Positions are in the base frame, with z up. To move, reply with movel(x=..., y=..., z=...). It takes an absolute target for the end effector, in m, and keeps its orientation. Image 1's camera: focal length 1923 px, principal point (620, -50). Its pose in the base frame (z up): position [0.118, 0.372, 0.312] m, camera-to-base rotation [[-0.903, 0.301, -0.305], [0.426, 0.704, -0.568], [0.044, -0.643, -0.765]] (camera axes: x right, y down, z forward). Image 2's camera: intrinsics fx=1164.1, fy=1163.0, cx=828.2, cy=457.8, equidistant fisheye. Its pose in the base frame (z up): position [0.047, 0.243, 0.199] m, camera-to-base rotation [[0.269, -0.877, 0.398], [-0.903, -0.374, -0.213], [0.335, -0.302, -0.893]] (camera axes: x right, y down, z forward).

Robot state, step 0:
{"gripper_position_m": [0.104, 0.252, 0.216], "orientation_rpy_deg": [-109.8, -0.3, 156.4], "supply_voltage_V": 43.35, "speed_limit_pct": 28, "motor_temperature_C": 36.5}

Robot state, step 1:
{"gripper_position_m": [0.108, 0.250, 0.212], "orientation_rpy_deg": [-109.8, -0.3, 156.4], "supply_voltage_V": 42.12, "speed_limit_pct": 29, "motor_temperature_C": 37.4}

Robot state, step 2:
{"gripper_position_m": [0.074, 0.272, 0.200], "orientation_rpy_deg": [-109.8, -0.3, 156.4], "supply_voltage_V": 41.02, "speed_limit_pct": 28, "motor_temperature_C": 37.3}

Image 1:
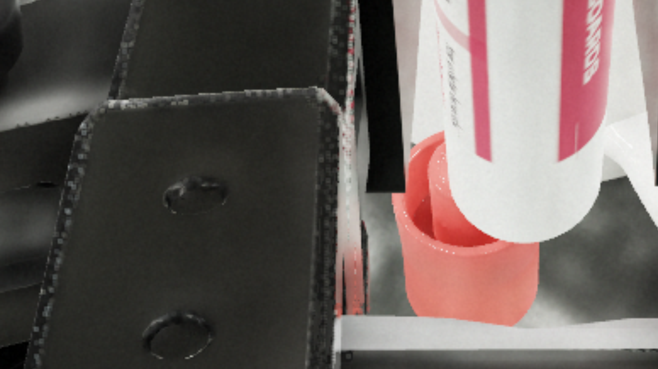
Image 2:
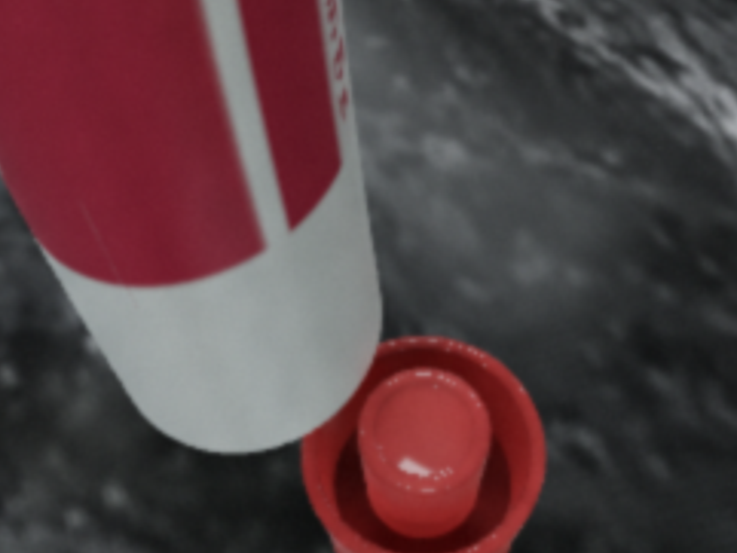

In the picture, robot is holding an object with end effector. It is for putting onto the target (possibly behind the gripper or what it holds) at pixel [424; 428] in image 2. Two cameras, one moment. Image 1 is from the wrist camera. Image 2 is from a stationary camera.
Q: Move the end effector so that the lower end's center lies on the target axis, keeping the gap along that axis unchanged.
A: movel(x=0.076, y=0.261, z=0.200)
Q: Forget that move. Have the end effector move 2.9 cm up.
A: movel(x=0.074, y=0.272, z=0.229)
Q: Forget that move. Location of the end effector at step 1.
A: [0.108, 0.250, 0.212]
